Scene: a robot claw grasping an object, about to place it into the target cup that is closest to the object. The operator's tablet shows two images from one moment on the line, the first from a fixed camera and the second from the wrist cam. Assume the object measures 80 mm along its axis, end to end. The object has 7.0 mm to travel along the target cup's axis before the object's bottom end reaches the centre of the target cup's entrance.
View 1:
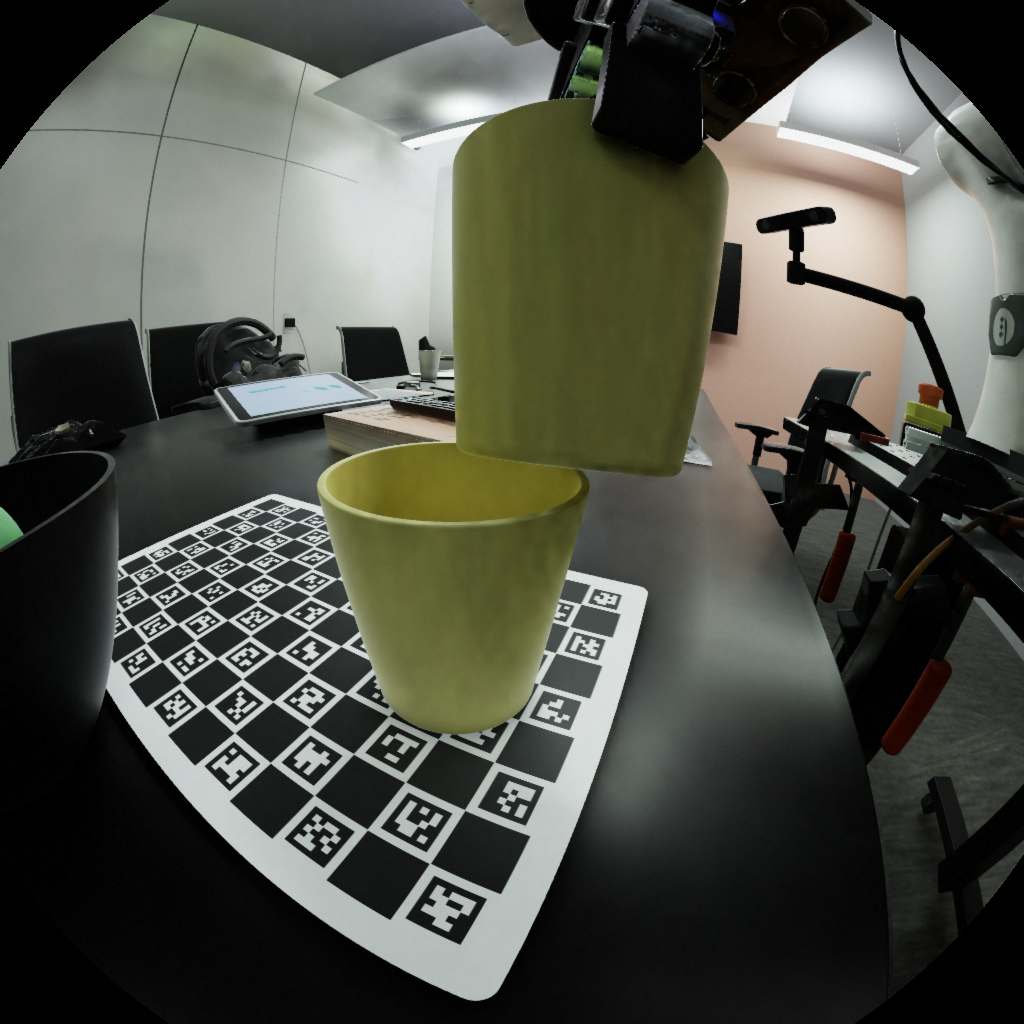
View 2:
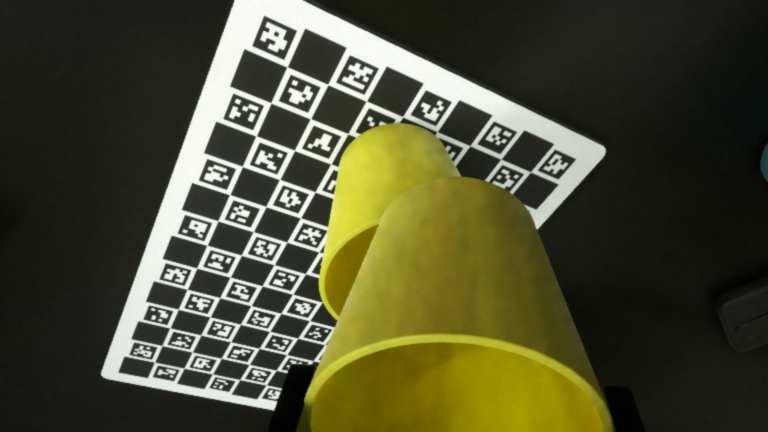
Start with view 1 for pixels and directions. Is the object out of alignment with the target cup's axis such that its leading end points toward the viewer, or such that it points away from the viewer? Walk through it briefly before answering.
If it were straight, the object would be seen about 75° from end-on
It's seen about 87° from end-on
Its back end leans 87 - 75 = 12° away from the viewer, so its leading end points toward the viewer
So: toward

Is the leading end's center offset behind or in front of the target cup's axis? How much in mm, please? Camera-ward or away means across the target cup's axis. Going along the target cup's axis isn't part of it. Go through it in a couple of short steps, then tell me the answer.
View 1: leading end at (568, 462), target cup at (453, 470)
View 2: leading end at (455, 239), target cup at (413, 283)
Let g be the gap along the axis, d the offset away from view 1's camera, and s the offset to the right in view 1
s ≈ 31.1 mm
In view 1 it looks 2.4 mm out along the axis: 0.96 g + 0.28 d - 0.04 s = 2.4
In view 2 it looks 18.2 mm across the axis (right is positive): -0.97 d + 0.24 s = 18.2
Solving: g = 7.0 mm, d = -11.1 mm
So: in front, 11.1 mm

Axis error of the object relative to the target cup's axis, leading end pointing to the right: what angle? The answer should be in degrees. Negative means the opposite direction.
-3
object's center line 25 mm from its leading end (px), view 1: (577, 367)
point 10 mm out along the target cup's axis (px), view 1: (453, 436)
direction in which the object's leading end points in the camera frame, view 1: [-0.10, 0.98, 0.17]
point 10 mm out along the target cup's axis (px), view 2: (416, 301)
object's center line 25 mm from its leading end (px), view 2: (455, 287)
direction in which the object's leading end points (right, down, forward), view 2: [0.12, -0.60, 0.79]
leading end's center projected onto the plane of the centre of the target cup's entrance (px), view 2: (452, 227)
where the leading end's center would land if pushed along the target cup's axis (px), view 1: (565, 488)

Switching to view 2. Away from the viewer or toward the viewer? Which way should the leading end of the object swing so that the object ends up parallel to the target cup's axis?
toward

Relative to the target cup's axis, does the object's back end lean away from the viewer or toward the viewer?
toward

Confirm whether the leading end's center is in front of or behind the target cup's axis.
in front

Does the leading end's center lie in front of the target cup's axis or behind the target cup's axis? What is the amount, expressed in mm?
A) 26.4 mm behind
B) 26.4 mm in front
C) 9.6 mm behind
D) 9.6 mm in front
B
